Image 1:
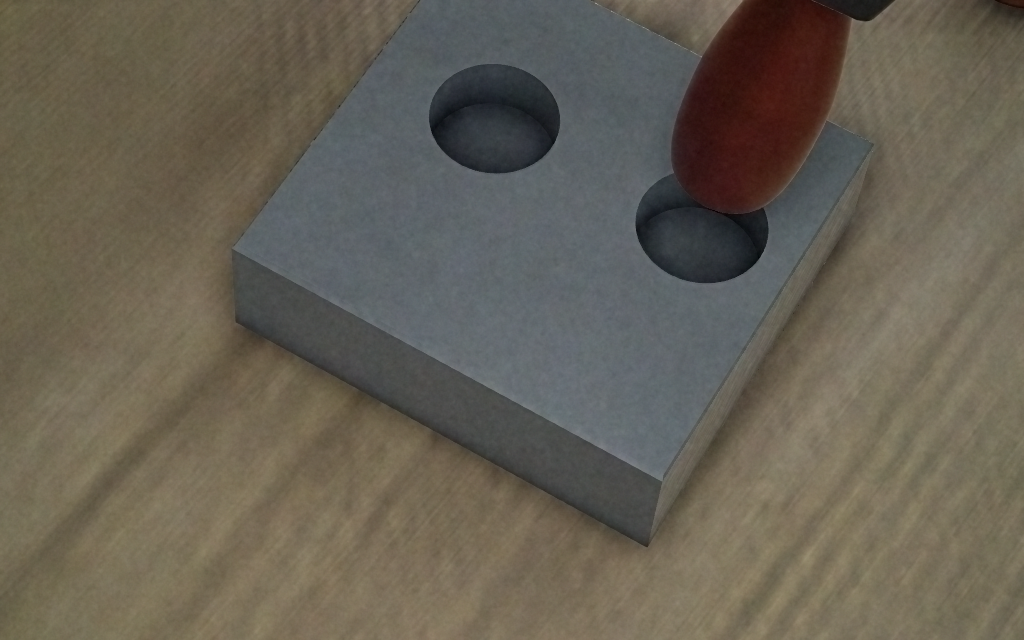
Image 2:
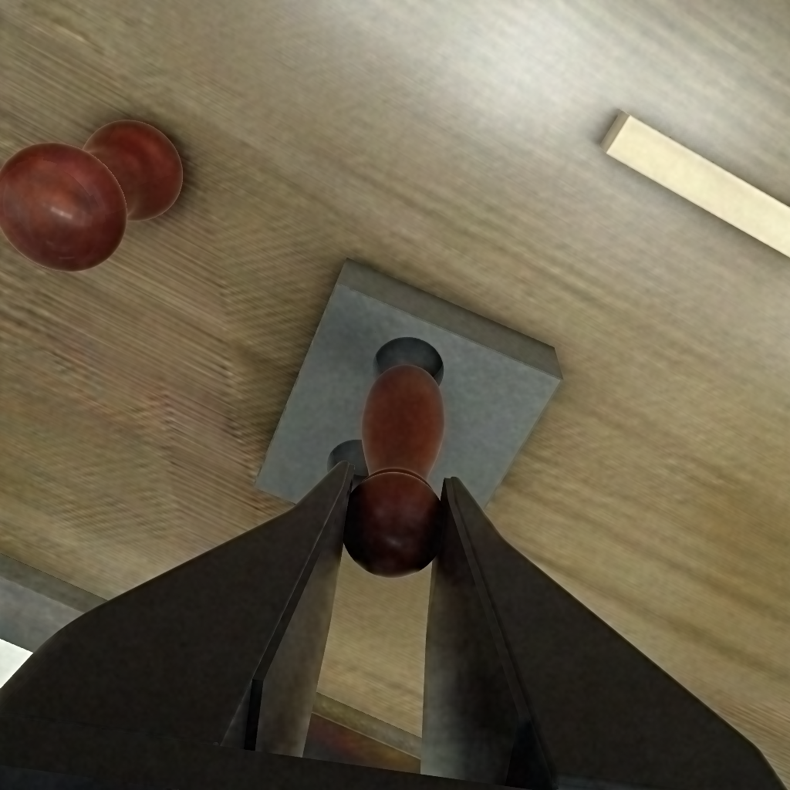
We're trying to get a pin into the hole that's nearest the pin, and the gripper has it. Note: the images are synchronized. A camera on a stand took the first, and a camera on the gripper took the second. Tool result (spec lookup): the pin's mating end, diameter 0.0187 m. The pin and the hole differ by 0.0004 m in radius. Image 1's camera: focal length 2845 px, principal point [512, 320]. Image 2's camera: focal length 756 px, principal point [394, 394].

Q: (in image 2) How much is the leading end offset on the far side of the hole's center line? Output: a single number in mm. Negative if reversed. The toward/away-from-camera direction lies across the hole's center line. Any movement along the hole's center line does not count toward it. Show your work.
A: Image 2: leading end at [406, 394], hole at [407, 370]
Image 1: leading end at [726, 164], hole at [702, 225]
Let g be the gap along the axis, d the offset away from image 2's camera, and s the offset to the right in image 2
s ≈ 0.4 mm
In image 2 it looks 6.2 mm out along the axis: 0.44 g + 0.9 d = 6.2
In image 1 it looks 9.0 mm out along the axis: 0.54 g + 0.01 d - 0.84 s = 9.0
Solving: g = 17.3 mm, d = -1.6 mm
Answer: -1.6

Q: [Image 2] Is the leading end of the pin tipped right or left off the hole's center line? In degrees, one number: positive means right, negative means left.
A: 0

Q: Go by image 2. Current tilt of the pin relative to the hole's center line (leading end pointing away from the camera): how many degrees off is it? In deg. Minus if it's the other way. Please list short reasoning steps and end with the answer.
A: If it were straight, the pin would be seen about 28° from end-on
It's seen about 20° from end-on
Its rear end leans 28 - 20 = 8° towards the camera, so its leading end points away from the camera
Answer: +8
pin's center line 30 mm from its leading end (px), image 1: [783, 49]
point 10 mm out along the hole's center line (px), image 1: [710, 188]
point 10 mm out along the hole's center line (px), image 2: [405, 386]
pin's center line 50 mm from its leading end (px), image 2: [396, 486]
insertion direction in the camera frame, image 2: [0.07, -0.46, 0.88]
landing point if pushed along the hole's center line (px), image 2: [409, 365]
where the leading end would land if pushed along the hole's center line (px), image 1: [712, 230]

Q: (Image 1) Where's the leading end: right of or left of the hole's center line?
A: right

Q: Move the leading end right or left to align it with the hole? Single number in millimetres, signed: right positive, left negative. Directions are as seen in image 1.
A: -1.6
